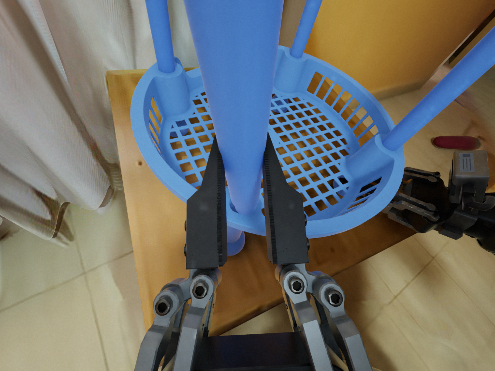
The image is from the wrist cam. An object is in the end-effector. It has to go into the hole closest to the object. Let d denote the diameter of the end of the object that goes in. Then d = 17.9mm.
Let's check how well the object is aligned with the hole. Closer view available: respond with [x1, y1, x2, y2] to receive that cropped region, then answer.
[210, 130, 310, 230]
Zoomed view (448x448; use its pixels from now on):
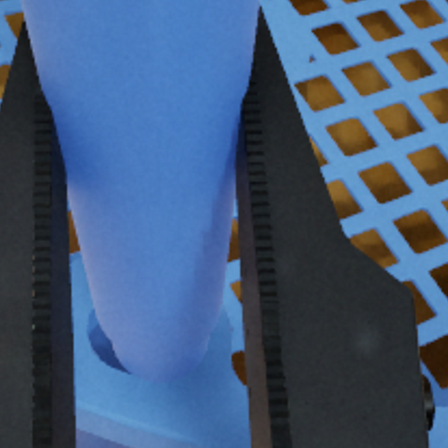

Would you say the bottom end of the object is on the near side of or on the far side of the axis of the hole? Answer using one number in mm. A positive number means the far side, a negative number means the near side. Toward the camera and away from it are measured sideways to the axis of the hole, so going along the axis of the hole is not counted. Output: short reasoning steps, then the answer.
Lower end at (160, 337), hole at (135, 329)
Gap along the axis ≈ 8.6 mm
Pushed straight in, it lands at (153, 357)
Its miss has a component of 20.2 px to the near side
Scale that way ≈ 4.58 px/mm
Offset = 20.2 / 4.58 = 4.4 mm
=> -4.4

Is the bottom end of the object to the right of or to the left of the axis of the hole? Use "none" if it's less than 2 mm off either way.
right

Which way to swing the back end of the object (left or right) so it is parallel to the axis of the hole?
right

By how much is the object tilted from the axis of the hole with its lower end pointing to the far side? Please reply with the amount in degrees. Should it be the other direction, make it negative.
11

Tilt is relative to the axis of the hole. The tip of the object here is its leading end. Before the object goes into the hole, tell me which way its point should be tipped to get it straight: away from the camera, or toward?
Toward

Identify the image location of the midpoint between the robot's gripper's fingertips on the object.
(142, 4)

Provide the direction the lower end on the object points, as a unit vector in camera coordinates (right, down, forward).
[0.01, 0.40, 0.92]

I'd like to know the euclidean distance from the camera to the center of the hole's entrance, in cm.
18.4 cm

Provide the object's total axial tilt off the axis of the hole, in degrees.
13
